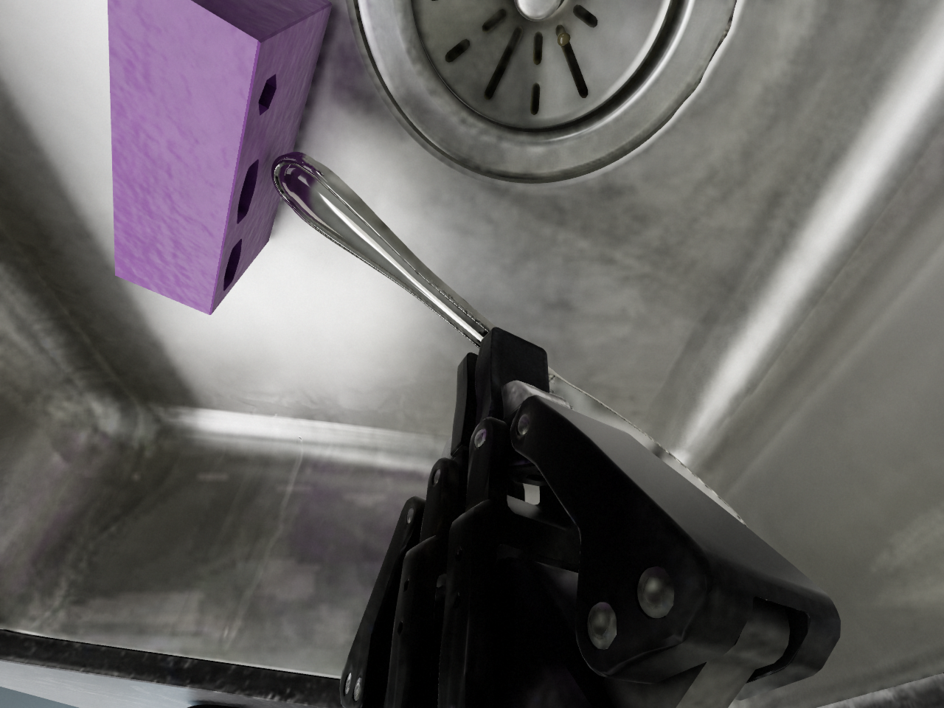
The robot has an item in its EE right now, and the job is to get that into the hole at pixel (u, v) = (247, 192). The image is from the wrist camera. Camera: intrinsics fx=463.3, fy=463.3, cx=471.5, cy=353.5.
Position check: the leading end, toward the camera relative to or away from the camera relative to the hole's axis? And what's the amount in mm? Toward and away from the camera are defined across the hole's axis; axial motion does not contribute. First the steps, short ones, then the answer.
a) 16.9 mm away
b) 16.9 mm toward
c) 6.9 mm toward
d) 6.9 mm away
Leading end at (277, 163), hole at (247, 192)
Gap along the axis ≈ 3.0 mm
Pushed straight in, it lands at (268, 158)
Its miss has a component of 5.9 px away from the camera
Scale that way ≈ 0.85 px/mm
Offset = 5.9 / 0.85 = 6.9 mm
Answer: d
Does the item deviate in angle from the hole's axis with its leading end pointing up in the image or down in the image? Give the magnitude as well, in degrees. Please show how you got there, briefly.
Leading end at (277, 163)
50 mm back along its center line: (394, 259)
If it were straight, that would be at (412, 234)
The difference has a component of 30.5 px down in the image
At about 2.85 px/mm, that's 30.5 / 2.85 = 10.7 mm
Its rear end leans asin(10.7 / 50) = 12° that way, so its leading end points up in the image
Answer: 12° up
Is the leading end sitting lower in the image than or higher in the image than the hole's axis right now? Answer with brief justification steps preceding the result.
Leading end at (277, 163), hole at (247, 192)
Gap along the axis ≈ 3.0 mm
Pushed straight in, it lands at (268, 158)
Its miss has a component of 40.0 px up in the image
Scale that way ≈ 3.08 px/mm
Offset = 40.0 / 3.08 = 13.0 mm
Answer: Higher
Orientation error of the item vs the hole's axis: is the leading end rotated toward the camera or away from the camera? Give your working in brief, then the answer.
If it were straight, the item would be seen about 77° from end-on
It's seen about 64° from end-on
Its rear end leans 77 - 64 = 13° toward the camera, so its leading end points away from the camera
Answer: Away
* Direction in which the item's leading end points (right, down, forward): [-0.77, -0.63, -0.07]
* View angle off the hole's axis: 76°
